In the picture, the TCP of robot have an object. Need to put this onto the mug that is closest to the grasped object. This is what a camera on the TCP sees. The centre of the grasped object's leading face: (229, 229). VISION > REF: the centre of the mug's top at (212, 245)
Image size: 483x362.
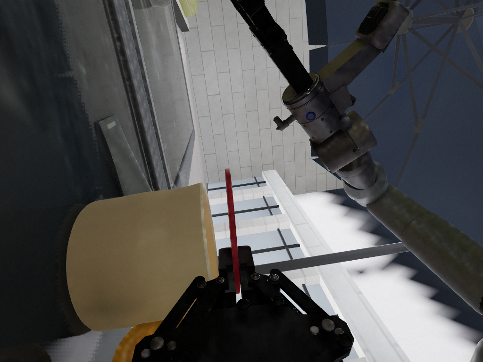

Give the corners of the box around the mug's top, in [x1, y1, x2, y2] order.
[202, 182, 221, 315]
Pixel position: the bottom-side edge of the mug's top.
(221, 313)
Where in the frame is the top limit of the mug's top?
(204, 182)
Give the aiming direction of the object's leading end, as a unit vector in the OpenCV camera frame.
[-0.99, 0.08, -0.06]
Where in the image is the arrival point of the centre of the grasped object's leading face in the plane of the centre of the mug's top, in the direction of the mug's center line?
(210, 231)
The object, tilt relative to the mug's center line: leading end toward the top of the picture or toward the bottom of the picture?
Up
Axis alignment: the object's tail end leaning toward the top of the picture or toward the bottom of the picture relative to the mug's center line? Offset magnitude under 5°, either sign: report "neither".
neither
